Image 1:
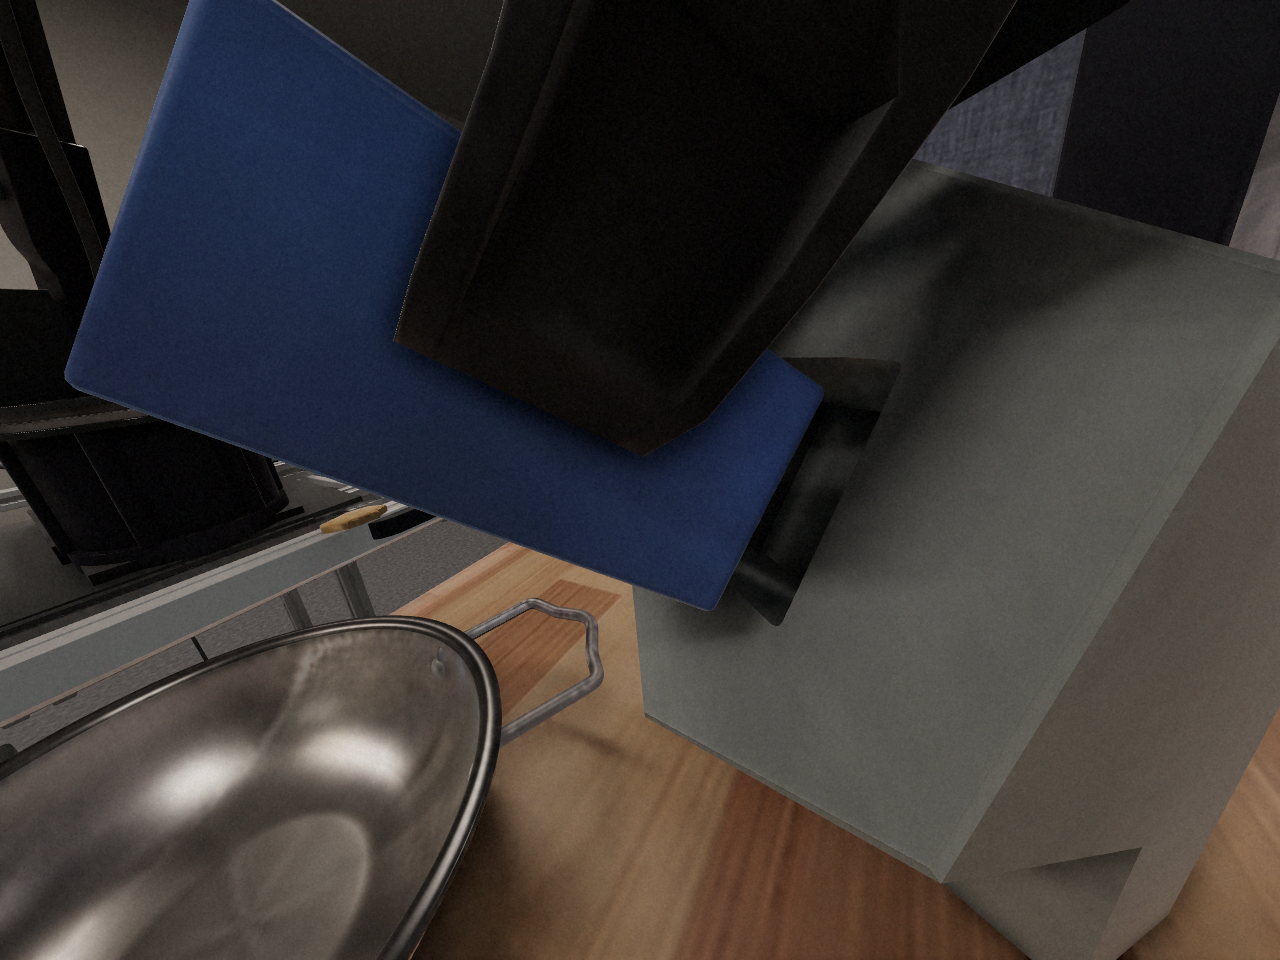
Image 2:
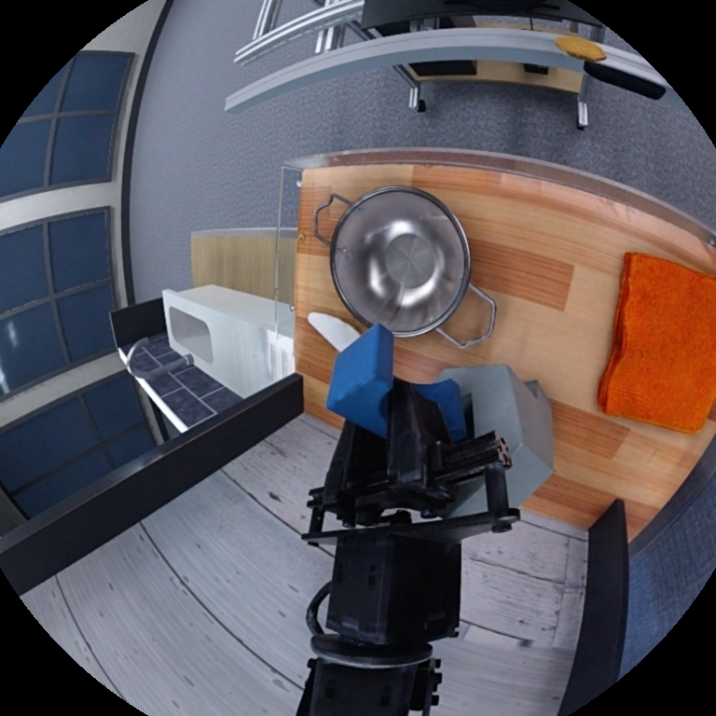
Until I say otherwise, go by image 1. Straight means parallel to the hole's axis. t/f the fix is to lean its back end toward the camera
true
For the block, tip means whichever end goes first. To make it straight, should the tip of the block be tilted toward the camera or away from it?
The tip should be tilted 3° away from the camera.
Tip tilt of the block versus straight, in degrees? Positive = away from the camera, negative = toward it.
-3°
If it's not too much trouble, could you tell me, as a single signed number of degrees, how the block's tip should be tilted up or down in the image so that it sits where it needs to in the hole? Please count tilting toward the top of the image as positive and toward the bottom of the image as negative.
+6°
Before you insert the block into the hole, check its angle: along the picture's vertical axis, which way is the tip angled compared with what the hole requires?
Down
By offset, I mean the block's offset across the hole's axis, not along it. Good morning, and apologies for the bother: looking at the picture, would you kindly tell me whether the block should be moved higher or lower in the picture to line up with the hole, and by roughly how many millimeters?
Higher, by 3.9 mm
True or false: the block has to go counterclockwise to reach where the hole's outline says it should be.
False.
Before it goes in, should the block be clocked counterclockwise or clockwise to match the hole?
clockwise
